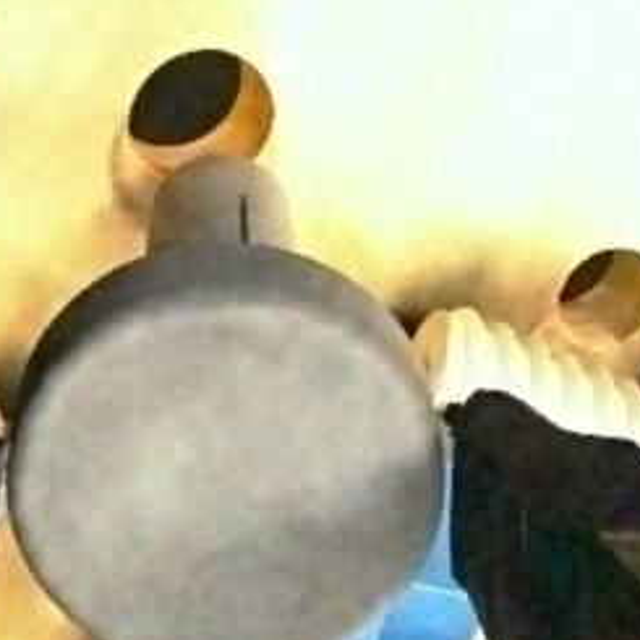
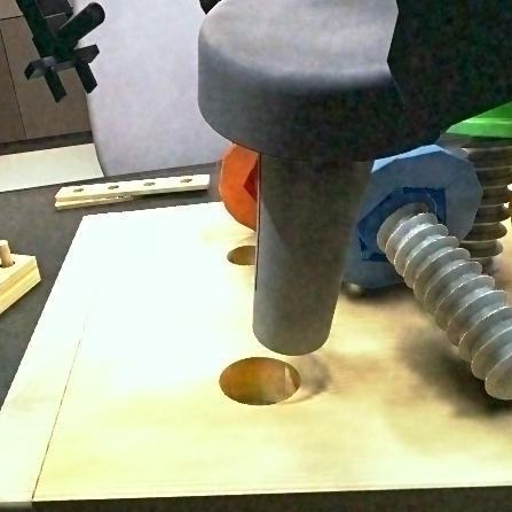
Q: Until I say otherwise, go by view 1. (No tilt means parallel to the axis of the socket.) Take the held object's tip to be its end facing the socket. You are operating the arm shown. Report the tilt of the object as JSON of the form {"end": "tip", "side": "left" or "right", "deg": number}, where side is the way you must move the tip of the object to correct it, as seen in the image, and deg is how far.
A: {"end": "tip", "side": "left", "deg": 15}
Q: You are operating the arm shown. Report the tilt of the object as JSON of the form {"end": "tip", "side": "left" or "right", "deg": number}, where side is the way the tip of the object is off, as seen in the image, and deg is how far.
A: {"end": "tip", "side": "right", "deg": 15}
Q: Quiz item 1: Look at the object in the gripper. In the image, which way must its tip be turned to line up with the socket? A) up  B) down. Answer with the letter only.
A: A
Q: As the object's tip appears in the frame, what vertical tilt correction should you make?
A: Tip tilted up
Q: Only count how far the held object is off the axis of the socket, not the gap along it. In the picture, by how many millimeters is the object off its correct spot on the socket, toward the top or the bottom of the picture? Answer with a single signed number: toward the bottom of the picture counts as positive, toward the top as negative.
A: +7 mm
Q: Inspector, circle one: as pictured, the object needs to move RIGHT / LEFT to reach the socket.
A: Right
